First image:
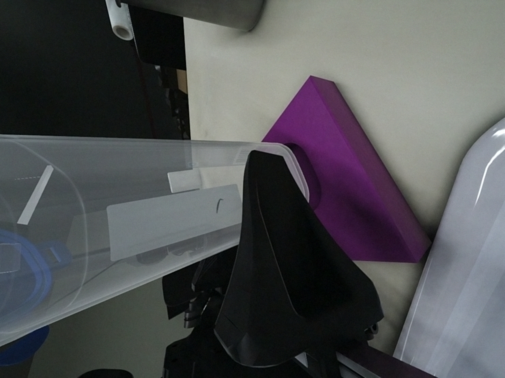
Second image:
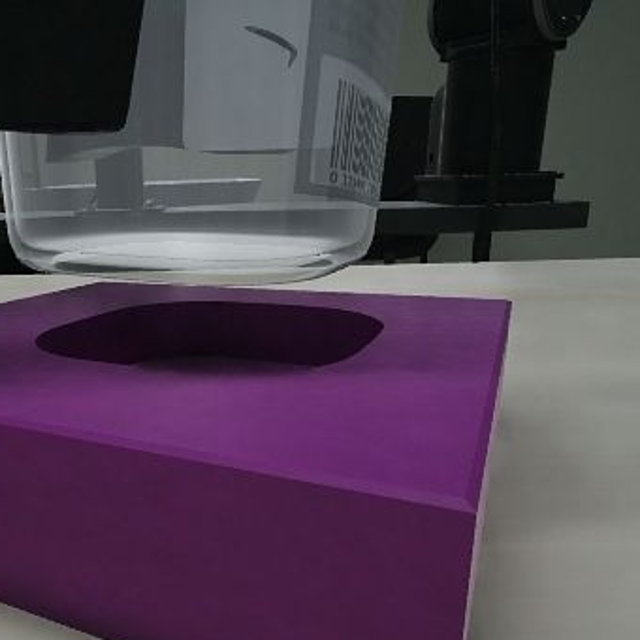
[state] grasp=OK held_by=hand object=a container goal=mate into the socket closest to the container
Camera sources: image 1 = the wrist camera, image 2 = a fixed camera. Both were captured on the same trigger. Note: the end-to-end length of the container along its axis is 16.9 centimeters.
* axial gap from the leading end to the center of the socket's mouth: 13.2 mm

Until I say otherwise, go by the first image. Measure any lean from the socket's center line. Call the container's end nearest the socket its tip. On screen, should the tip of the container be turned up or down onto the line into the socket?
up

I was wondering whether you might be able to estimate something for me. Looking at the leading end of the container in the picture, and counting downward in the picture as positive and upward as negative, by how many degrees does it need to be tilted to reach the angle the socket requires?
-2°
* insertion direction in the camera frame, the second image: [0.03, 0.96, 0.27]
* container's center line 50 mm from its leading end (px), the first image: (220, 196)

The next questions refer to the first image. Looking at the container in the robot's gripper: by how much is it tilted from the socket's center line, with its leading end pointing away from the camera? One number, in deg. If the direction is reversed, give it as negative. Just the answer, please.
-1

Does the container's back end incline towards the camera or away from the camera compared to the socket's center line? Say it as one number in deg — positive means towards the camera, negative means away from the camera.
-1
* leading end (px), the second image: (196, 263)
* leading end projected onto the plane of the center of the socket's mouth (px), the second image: (197, 331)

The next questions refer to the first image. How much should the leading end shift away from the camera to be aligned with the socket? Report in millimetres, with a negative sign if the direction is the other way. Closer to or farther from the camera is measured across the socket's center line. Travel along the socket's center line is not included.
4.2

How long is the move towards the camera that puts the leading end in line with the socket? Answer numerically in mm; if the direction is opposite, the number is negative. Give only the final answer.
-4.2
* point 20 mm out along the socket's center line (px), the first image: (269, 187)
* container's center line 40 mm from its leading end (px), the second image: (198, 28)
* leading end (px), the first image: (278, 185)
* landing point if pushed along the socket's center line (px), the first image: (290, 182)
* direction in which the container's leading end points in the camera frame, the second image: [-0.01, 0.96, 0.29]
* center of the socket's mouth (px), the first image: (286, 182)
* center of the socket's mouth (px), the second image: (213, 327)
